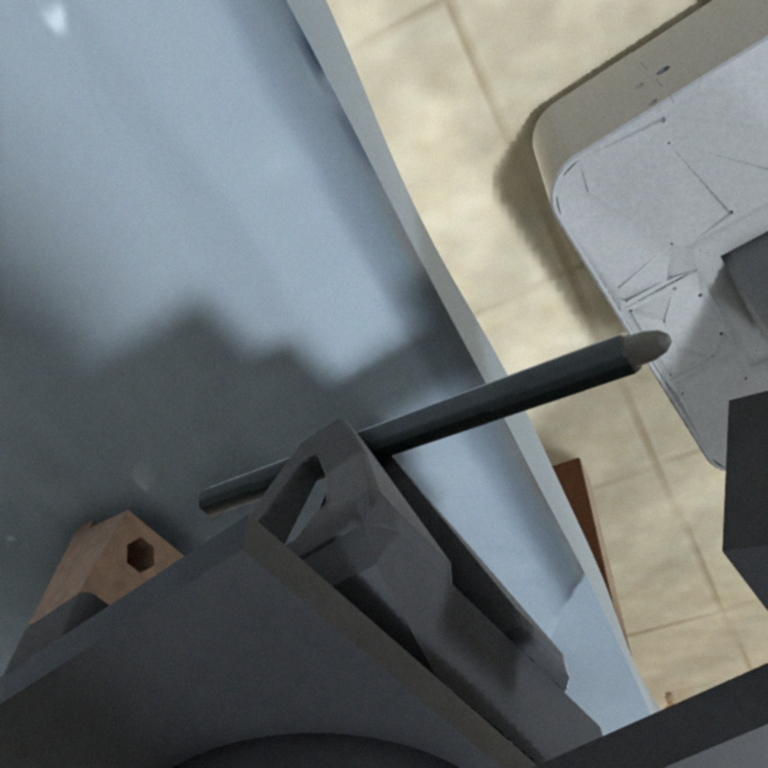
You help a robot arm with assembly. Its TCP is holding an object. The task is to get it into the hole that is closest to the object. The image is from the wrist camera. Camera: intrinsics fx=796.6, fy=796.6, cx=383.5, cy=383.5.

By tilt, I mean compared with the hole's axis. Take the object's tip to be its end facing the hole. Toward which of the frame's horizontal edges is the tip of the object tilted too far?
Toward the top edge

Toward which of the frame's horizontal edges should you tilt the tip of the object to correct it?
Toward the bottom edge

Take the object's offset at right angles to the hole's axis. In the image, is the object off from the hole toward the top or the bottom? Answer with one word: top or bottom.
top

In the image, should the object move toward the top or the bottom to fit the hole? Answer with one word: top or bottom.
bottom

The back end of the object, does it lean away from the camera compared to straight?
No

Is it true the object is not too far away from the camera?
No
